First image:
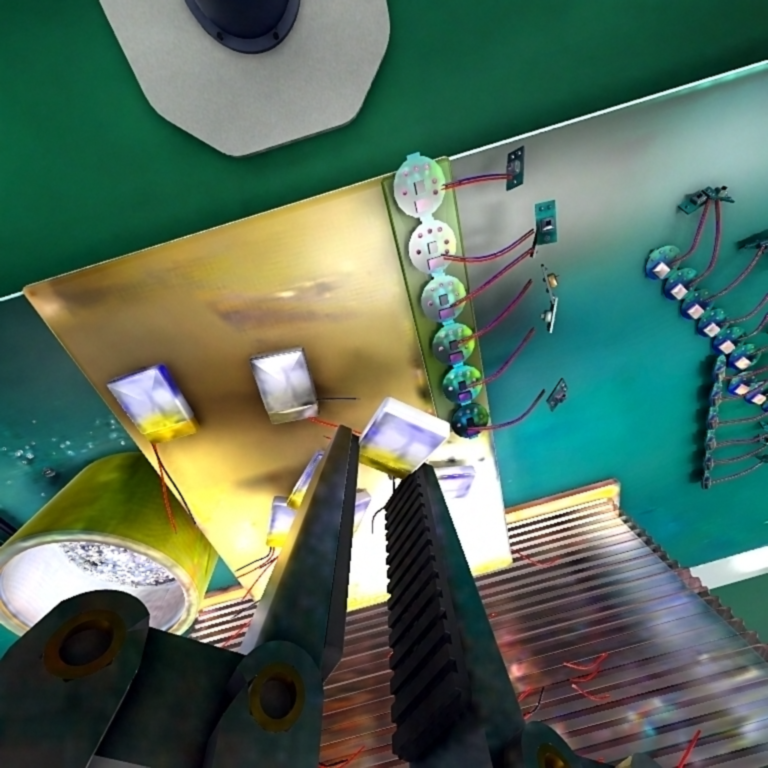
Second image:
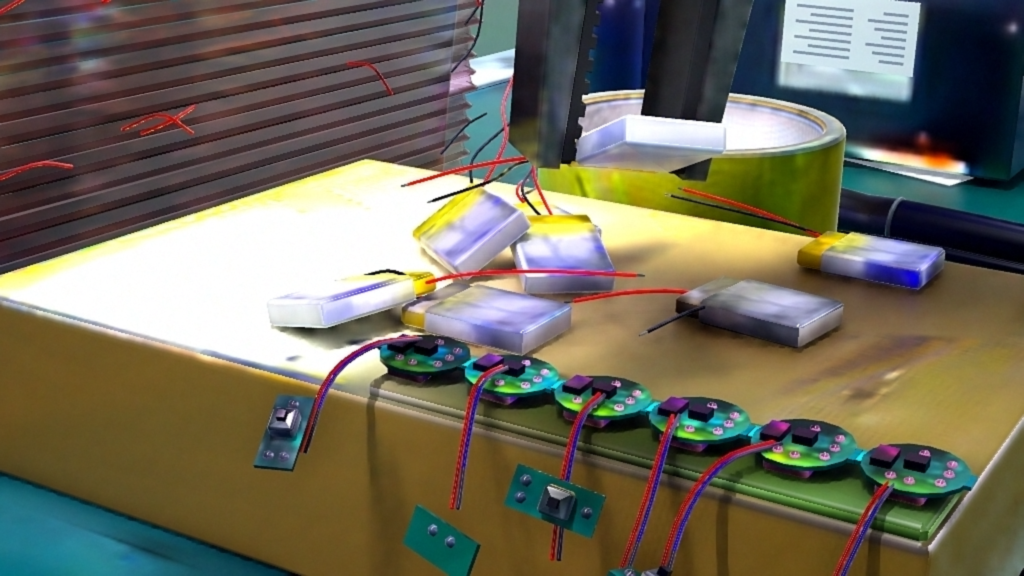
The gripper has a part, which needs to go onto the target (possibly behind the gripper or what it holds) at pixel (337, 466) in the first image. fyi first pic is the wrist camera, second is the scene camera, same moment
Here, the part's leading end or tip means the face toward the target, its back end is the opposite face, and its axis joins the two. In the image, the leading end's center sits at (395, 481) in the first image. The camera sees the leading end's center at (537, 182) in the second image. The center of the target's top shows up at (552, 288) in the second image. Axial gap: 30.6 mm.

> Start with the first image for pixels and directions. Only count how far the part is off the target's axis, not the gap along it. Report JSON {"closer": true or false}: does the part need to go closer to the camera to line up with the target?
{"closer": false}
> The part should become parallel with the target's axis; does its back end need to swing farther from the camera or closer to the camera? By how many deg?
Closer, 17°
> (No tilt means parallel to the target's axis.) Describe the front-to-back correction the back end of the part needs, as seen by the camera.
Leaning toward the camera
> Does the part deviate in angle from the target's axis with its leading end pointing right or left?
Right
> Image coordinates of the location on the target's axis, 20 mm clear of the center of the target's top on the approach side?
(336, 499)
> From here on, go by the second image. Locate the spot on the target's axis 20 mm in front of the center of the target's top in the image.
(556, 199)
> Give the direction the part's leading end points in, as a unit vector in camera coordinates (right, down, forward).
[-0.02, 1.00, -0.09]
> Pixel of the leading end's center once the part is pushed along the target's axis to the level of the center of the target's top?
(532, 329)
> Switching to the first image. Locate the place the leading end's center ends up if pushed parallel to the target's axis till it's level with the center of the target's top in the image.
(385, 434)
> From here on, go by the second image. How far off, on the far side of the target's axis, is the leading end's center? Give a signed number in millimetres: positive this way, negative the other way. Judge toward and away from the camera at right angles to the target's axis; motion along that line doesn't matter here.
-26.9
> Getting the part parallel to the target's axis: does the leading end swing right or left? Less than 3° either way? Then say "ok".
ok
